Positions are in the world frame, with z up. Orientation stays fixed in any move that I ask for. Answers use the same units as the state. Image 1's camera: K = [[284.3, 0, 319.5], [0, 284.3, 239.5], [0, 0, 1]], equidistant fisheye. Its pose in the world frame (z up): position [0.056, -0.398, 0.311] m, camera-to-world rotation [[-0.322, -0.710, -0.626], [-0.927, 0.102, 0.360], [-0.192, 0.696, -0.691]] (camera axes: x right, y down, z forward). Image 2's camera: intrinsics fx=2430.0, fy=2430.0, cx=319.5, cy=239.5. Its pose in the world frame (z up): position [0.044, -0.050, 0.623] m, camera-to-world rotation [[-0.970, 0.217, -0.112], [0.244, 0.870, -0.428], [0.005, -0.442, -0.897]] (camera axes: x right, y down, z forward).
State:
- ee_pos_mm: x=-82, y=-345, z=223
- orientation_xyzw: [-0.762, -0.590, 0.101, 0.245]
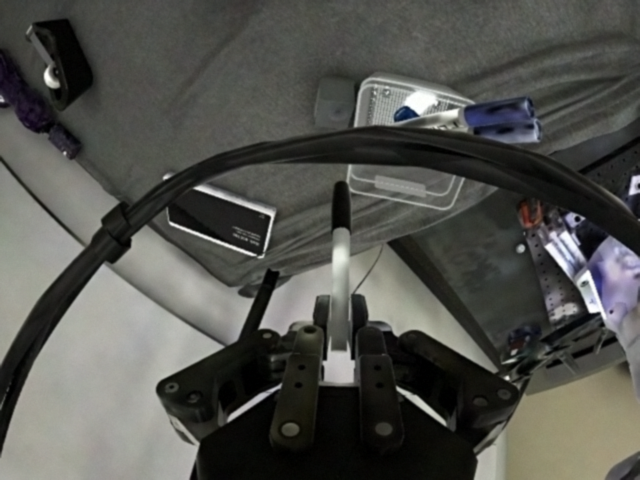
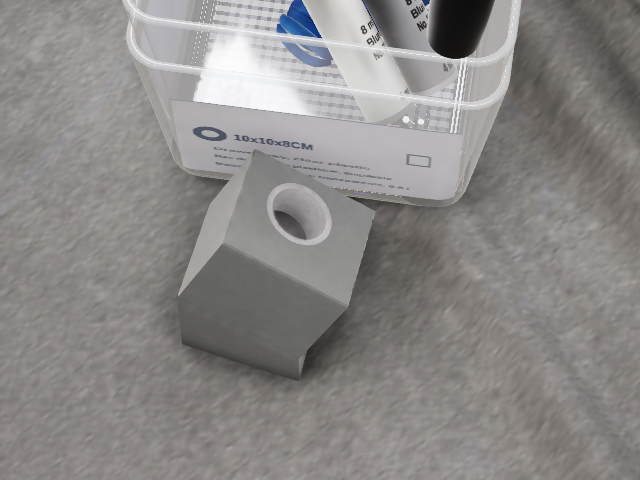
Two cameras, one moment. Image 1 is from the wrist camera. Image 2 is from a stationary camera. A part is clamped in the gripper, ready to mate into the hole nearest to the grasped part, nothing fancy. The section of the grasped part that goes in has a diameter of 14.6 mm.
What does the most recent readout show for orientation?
[-0.762, -0.590, 0.101, 0.245]
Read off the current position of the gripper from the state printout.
x=-82, y=-345, z=223
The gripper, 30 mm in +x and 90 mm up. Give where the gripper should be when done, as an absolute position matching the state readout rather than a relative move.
x=-52, y=-345, z=313
